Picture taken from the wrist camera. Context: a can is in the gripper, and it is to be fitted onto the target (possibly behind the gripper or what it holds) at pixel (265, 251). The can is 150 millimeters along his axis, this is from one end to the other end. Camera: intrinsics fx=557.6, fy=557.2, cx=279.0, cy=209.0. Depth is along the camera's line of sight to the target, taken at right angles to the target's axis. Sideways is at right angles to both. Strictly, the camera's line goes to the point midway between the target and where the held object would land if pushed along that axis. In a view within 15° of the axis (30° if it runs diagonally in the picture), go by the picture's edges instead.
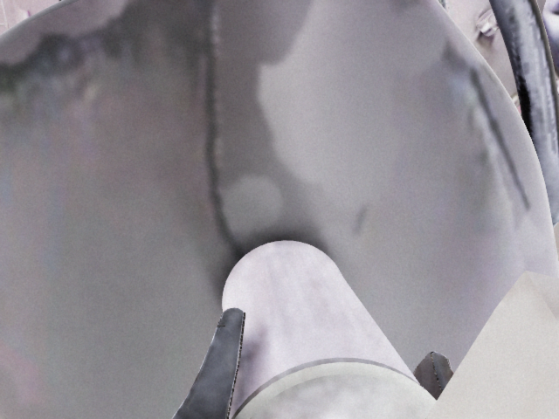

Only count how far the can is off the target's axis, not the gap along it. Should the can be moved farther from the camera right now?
No
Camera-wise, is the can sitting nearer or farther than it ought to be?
farther
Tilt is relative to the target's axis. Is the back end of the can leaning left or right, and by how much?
Left, 4°
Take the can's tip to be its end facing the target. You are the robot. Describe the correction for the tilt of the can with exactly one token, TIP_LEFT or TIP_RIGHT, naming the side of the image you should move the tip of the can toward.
TIP_LEFT
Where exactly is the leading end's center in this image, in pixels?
[284, 300]
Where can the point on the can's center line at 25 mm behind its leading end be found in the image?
[291, 321]
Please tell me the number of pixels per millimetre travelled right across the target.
2.4
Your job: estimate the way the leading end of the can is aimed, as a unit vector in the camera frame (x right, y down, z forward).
[-0.09, -0.16, 0.98]
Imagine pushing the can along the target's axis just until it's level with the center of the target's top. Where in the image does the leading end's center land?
[283, 297]
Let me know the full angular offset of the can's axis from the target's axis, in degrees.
4°
